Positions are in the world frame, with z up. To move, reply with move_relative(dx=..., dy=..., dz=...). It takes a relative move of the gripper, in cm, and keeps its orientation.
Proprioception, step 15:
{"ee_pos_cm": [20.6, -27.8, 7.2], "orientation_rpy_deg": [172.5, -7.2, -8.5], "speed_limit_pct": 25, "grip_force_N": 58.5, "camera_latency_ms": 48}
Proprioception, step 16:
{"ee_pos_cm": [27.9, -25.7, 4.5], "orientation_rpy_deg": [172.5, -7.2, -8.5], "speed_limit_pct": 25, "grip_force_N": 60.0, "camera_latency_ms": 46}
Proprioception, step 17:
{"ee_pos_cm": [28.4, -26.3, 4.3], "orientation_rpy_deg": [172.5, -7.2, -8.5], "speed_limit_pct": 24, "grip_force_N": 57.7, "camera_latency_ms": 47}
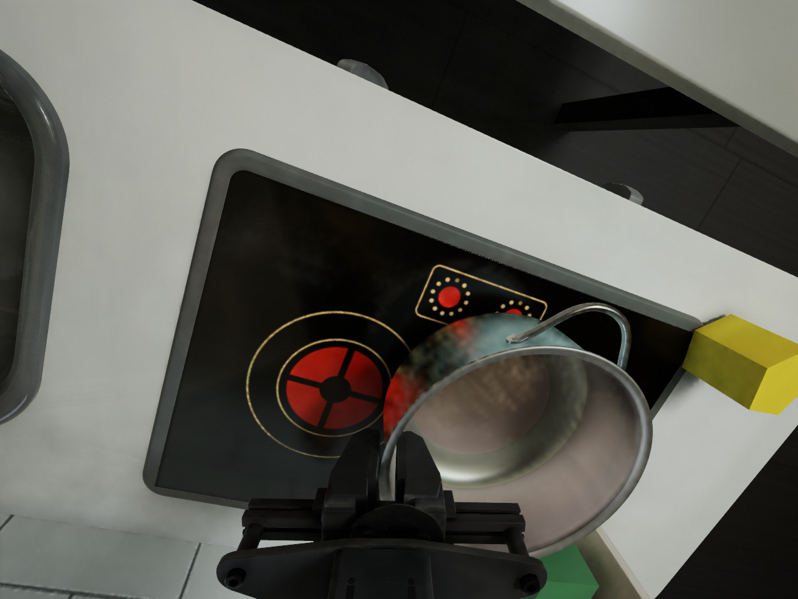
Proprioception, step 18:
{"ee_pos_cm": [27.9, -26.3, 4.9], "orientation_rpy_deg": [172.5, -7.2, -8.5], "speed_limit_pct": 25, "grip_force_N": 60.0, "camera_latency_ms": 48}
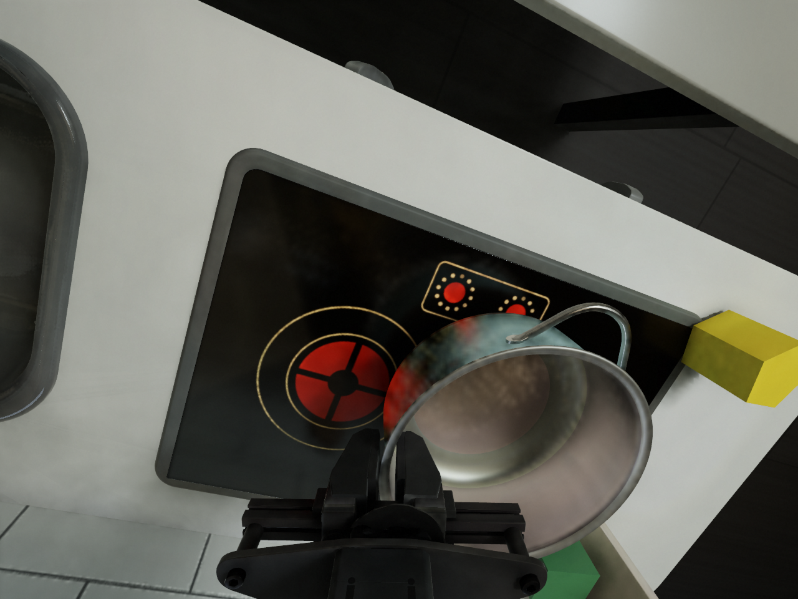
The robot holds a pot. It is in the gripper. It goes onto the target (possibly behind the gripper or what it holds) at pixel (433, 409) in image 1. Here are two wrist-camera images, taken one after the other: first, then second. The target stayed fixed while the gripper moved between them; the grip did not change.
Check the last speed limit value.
25%
